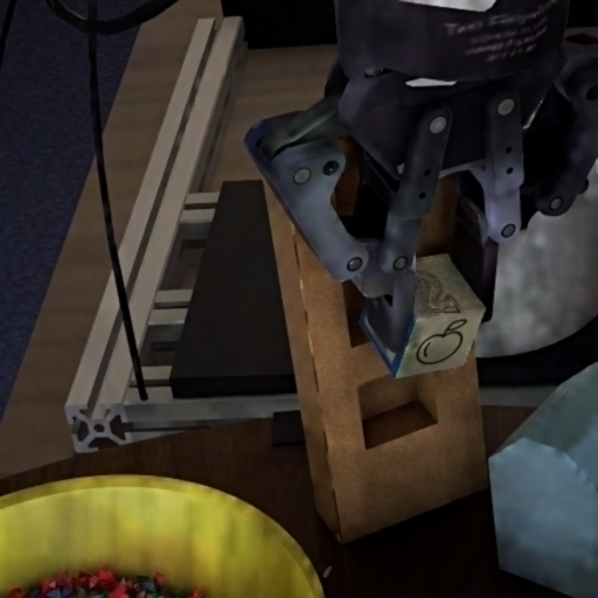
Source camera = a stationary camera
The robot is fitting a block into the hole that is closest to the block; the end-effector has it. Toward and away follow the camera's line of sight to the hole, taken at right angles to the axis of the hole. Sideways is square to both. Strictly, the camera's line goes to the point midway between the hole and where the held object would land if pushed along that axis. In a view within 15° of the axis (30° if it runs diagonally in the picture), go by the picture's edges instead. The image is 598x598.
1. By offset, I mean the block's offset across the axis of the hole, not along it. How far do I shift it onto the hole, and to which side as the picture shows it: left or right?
8 mm to the left
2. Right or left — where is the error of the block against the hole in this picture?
Right
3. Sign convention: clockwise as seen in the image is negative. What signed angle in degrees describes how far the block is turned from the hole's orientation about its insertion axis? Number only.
-15
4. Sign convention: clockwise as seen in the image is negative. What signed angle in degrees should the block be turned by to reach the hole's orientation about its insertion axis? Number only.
15
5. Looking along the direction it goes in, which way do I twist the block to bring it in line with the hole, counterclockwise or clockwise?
Twist it 15° counterclockwise.
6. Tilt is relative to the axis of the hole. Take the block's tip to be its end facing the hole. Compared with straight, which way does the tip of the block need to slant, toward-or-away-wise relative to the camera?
Away from the camera
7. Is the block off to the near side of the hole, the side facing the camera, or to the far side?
near
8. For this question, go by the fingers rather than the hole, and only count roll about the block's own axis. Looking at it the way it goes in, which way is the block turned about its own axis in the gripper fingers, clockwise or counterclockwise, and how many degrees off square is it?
10° clockwise
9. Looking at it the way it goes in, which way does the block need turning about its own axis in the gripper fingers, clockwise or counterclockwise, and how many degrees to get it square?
10° counterclockwise
